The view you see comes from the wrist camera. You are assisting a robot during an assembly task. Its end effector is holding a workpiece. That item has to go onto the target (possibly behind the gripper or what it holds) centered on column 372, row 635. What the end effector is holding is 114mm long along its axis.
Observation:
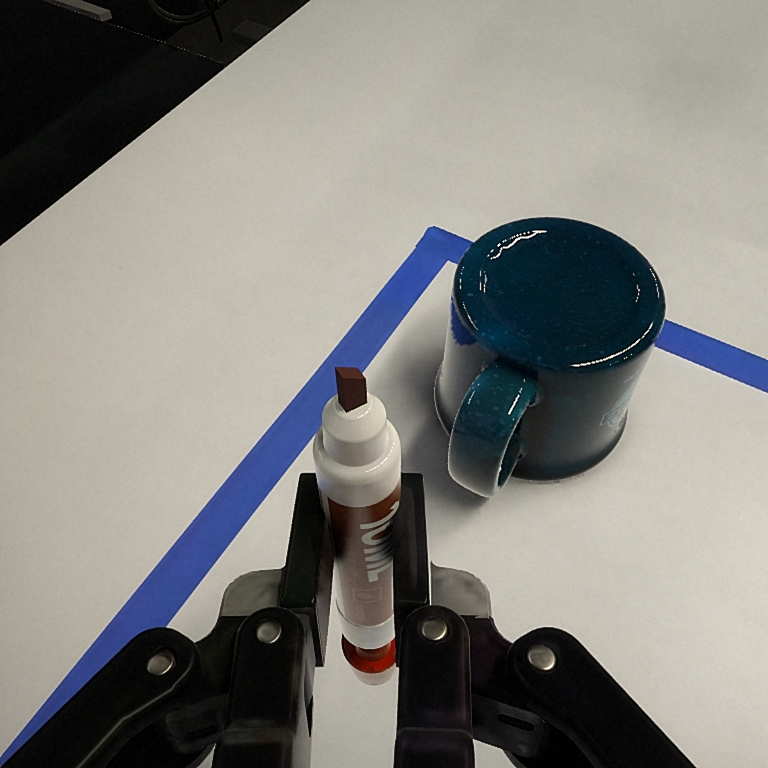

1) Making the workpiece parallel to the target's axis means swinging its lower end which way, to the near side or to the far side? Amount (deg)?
Far side, 3°

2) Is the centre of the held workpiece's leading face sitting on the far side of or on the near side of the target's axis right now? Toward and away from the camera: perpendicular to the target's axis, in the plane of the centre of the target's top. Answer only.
Far side

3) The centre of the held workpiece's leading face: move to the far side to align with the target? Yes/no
No

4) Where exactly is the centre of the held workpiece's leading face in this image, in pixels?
(370, 618)

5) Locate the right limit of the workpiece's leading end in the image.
(401, 615)

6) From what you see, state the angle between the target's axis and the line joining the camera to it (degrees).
18°

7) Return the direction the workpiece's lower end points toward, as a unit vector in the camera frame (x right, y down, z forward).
[0.02, 0.62, 0.78]

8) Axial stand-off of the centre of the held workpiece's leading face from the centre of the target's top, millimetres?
5.9 mm

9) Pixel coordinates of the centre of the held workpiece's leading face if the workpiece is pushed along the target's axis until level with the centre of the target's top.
(370, 625)

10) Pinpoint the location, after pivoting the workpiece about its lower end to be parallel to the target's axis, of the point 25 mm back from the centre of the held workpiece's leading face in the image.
(367, 586)
